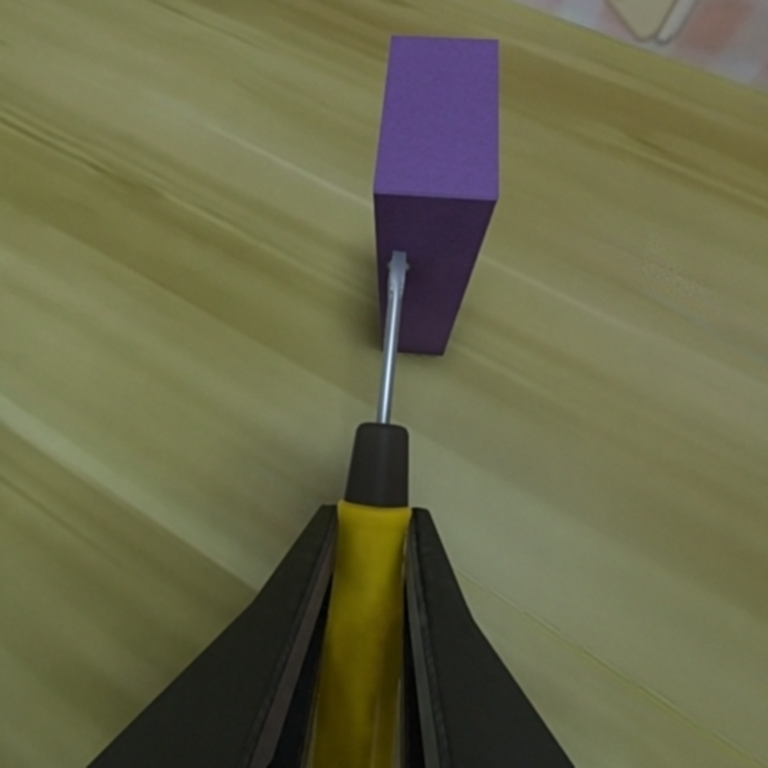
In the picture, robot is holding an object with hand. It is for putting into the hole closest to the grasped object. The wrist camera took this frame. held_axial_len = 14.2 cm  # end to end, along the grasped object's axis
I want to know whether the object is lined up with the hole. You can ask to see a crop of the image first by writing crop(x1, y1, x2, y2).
crop(280, 190, 460, 370)
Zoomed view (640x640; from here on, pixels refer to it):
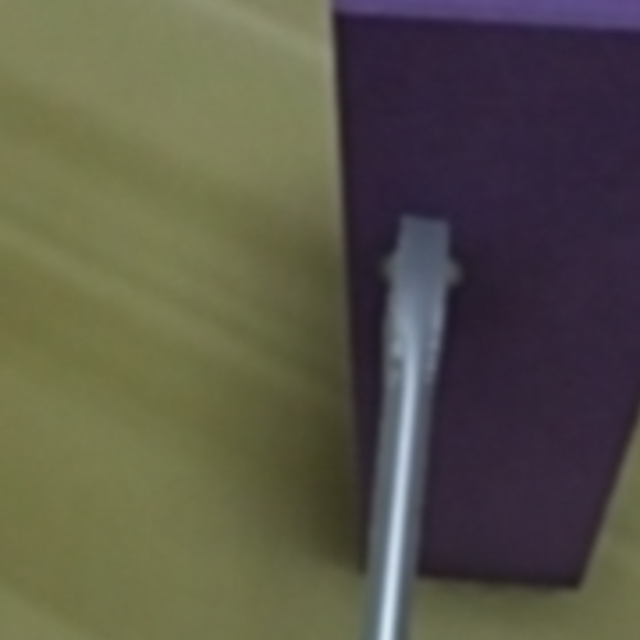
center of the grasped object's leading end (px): [425, 221]
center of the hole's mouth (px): [420, 270]
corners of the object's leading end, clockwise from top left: [402, 214], [450, 221], [447, 228], [400, 220]
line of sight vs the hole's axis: 55°
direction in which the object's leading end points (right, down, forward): [0.10, -0.98, 0.16]
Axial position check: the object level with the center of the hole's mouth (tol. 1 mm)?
yes
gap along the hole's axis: 0.7 mm
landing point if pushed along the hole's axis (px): [425, 213]
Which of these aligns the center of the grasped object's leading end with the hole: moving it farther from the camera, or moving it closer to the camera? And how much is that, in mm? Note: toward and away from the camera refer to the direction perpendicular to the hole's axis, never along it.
7.2 mm farther
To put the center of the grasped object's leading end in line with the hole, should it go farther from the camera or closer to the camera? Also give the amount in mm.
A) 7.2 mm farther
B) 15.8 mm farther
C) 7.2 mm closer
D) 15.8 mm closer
A
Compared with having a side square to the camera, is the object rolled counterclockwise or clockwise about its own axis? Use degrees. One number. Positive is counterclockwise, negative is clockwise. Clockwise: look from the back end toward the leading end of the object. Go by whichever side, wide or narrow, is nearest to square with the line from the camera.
-7
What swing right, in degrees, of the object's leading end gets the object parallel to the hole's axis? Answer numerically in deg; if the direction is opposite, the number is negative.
0
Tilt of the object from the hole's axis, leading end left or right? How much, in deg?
0°
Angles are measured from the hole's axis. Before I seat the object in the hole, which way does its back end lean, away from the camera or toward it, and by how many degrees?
Away from the camera, by 8 degrees.
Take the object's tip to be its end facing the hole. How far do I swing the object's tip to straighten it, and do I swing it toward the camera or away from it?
8°, away from the camera
